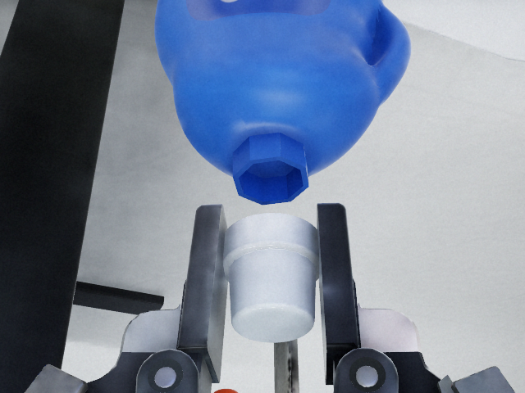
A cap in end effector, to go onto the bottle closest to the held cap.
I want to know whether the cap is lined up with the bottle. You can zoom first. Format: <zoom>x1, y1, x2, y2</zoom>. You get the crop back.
<zoom>160, 90, 450, 380</zoom>
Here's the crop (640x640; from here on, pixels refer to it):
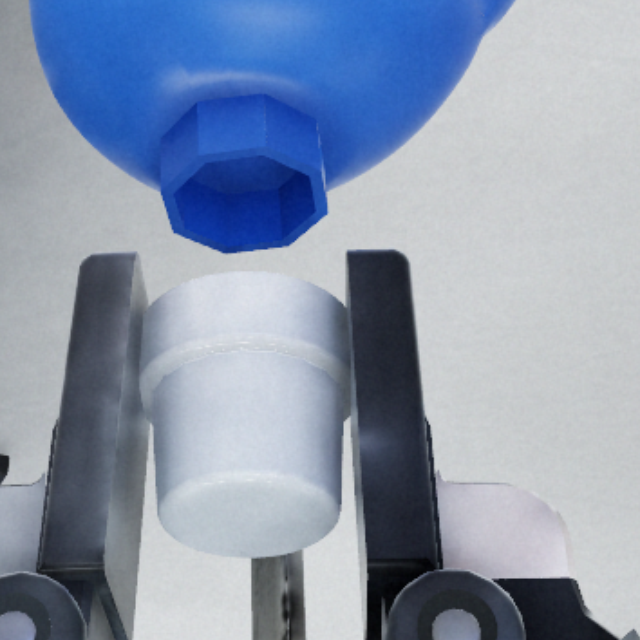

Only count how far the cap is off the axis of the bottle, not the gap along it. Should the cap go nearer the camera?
Yes

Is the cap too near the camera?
No

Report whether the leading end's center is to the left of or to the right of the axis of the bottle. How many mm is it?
Left, 0.4 mm

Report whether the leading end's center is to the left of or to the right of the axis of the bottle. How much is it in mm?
Left, 0.4 mm

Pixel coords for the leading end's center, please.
(246, 333)

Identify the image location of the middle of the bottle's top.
(244, 203)

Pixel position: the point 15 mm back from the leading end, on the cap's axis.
(249, 448)

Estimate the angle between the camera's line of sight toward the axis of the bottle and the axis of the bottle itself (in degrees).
51°

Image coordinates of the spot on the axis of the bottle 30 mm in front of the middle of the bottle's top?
(253, 431)

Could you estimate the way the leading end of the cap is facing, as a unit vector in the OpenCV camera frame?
[-0.01, -0.79, 0.62]

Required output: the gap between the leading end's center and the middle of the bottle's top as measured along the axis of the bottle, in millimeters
12.3 mm

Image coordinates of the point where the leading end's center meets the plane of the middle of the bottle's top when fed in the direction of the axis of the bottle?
(243, 247)
